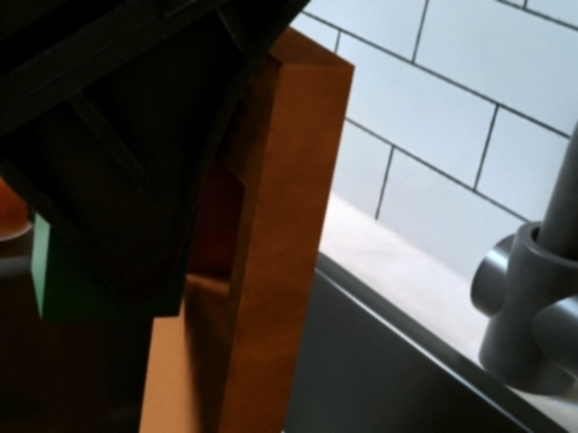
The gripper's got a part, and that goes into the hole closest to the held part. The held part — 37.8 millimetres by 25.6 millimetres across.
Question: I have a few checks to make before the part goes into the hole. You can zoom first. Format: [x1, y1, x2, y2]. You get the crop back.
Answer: [0, 70, 330, 400]
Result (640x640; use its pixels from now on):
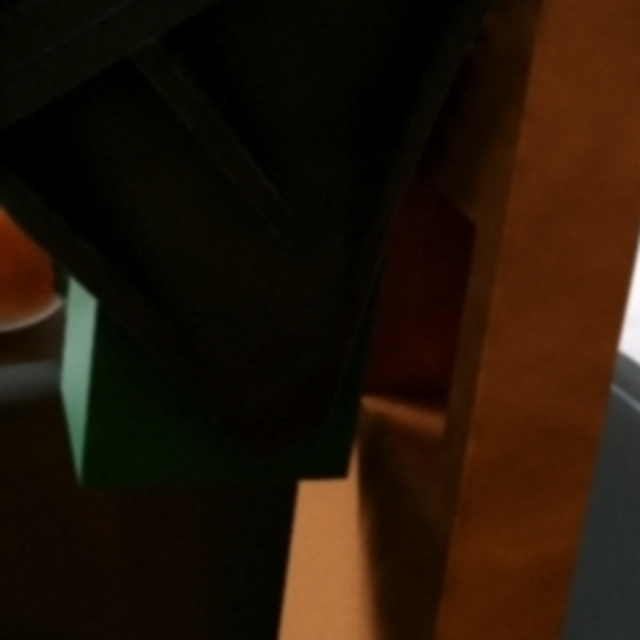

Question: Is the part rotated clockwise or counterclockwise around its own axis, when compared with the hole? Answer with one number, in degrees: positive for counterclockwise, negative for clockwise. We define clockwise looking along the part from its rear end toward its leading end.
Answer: -6

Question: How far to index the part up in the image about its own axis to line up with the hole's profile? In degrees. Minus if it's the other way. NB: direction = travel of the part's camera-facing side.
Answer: 6

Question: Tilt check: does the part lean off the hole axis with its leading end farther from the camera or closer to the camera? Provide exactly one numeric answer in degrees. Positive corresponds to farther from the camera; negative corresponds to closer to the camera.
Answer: -6

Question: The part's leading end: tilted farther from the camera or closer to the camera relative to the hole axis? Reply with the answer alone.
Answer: closer

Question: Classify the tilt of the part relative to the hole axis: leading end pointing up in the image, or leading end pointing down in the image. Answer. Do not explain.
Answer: down

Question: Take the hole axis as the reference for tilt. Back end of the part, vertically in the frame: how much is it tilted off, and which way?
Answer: 3°, up

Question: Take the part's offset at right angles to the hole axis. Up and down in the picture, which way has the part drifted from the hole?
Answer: Down

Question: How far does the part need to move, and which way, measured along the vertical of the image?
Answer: 1 mm toward the top

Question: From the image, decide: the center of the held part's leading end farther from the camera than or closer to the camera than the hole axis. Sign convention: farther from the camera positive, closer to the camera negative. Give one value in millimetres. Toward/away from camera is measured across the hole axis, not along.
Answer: 6

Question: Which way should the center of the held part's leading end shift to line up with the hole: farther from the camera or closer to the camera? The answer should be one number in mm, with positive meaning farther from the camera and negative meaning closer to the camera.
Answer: -6

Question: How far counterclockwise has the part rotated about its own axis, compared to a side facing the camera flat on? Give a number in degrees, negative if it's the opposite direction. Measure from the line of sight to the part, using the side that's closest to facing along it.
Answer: -32
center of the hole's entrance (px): (413, 317)
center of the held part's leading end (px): (346, 325)
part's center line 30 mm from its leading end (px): (141, 326)
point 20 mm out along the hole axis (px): (284, 325)
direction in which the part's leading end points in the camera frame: [0.93, 0.01, 0.37]
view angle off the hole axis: 66 degrees
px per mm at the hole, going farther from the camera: 2.7
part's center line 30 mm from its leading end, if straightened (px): (147, 337)
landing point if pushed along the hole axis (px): (397, 322)
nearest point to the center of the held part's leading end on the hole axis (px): (362, 320)
